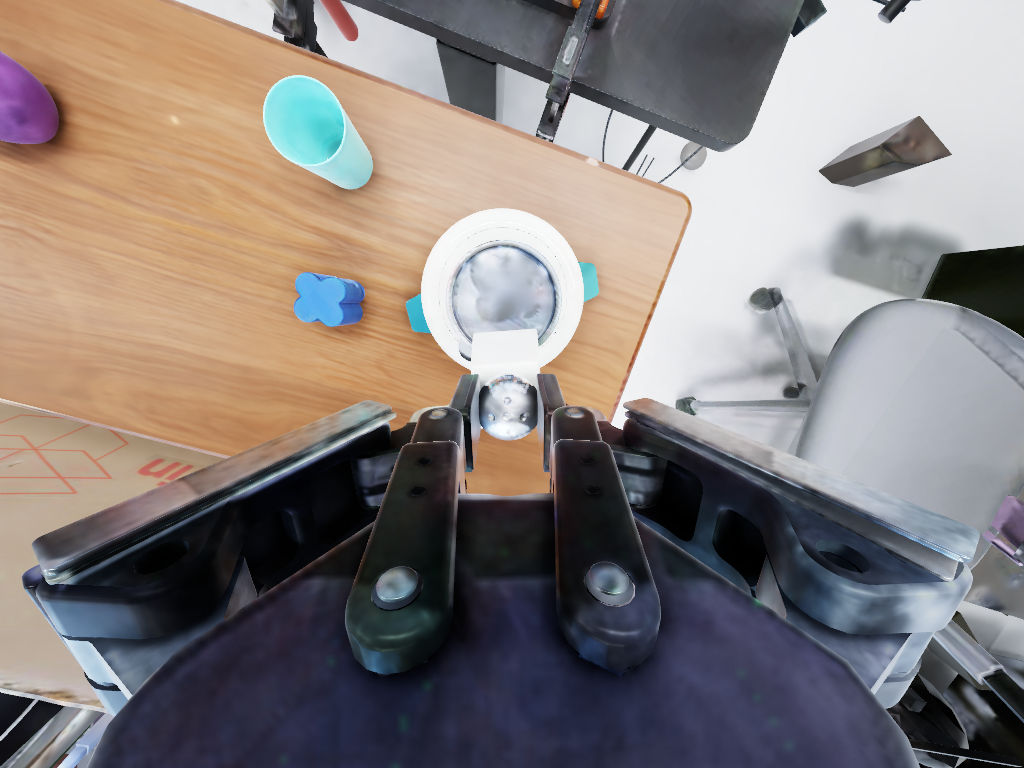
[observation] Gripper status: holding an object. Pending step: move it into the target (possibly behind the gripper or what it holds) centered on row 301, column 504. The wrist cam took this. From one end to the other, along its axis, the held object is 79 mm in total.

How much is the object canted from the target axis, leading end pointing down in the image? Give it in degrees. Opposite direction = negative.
-7
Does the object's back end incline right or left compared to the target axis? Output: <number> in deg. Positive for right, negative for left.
-1
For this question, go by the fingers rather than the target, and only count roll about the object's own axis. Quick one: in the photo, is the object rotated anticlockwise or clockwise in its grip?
It's rotated anticlockwise in its grip.
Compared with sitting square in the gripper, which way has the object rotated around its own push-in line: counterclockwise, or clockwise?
It has rotated counterclockwise, by 4 degrees.
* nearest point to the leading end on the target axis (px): [504, 301]
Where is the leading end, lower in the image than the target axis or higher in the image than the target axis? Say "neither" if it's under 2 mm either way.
lower
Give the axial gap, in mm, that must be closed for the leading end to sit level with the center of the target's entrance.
Hard to tell when looking along the axis: roughly 0 to 7 mm. A side view would settle it.
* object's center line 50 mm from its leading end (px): [508, 392]
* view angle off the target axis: 1 degree
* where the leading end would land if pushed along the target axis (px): [506, 360]
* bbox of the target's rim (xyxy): [451, 246, 555, 353]
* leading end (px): [507, 360]
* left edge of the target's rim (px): [451, 301]
